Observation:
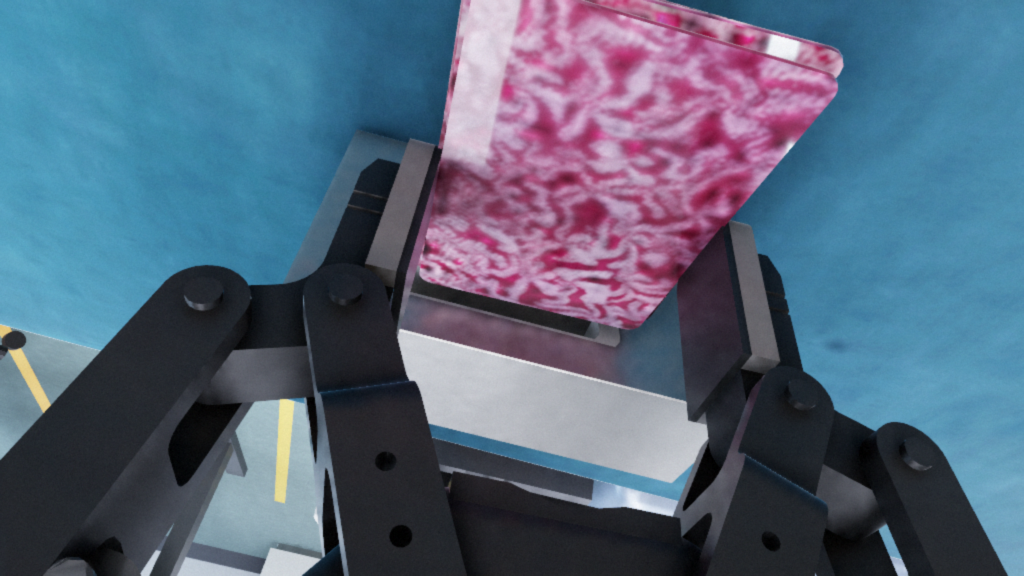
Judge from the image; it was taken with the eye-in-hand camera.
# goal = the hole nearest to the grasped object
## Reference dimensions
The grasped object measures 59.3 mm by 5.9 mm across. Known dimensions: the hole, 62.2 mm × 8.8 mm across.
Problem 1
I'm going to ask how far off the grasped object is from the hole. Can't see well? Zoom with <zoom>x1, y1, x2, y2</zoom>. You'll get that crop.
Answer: <zoom>280, 0, 800, 520</zoom>
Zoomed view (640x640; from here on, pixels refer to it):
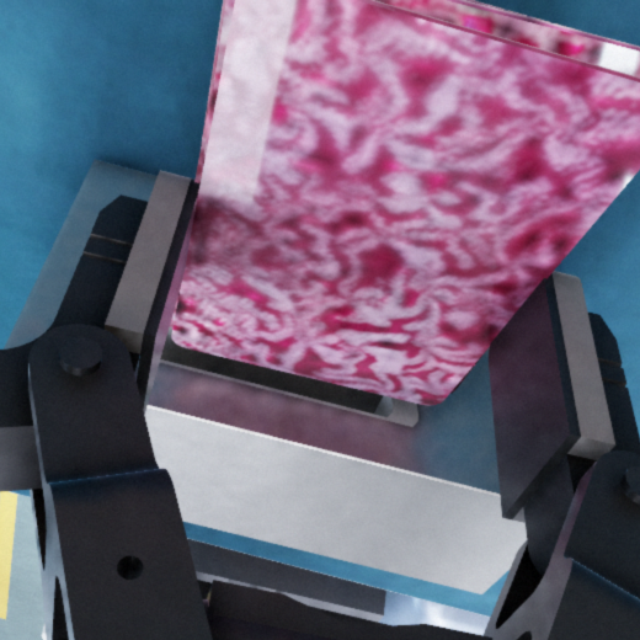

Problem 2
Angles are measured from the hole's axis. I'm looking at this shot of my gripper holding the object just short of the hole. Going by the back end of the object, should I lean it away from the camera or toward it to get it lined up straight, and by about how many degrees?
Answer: Away from the camera, 6°

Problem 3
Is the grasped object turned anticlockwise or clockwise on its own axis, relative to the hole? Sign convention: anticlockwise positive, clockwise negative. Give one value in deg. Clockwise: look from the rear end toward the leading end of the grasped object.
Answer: 2

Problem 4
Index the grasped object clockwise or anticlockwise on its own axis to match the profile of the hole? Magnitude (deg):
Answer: Clockwise, 2 deg

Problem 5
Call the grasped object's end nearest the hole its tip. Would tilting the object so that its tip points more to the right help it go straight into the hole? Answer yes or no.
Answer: yes

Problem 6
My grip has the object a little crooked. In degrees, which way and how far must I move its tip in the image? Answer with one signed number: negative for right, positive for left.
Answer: -2°

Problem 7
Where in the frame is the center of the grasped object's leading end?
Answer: (308, 365)

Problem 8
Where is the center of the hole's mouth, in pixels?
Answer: (252, 365)

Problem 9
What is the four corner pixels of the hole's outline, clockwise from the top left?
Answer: (114, 312), (393, 384), (390, 418), (101, 344)

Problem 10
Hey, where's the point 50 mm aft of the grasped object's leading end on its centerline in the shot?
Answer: (379, 213)

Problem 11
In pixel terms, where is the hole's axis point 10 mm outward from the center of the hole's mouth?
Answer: (260, 337)

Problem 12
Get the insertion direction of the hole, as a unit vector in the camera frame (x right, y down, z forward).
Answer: [-0.20, 0.58, 0.79]

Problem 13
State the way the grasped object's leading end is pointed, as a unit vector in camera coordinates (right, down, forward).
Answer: [-0.20, 0.49, 0.85]

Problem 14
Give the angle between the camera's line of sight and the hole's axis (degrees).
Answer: 36 deg

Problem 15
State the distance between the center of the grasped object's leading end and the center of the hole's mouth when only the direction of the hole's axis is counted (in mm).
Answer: 4.7 mm

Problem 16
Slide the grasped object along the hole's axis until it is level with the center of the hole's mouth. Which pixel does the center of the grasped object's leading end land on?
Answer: (303, 378)

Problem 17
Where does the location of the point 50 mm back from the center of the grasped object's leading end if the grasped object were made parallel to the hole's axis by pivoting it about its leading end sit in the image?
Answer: (376, 188)

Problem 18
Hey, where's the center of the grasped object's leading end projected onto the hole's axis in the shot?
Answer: (255, 352)
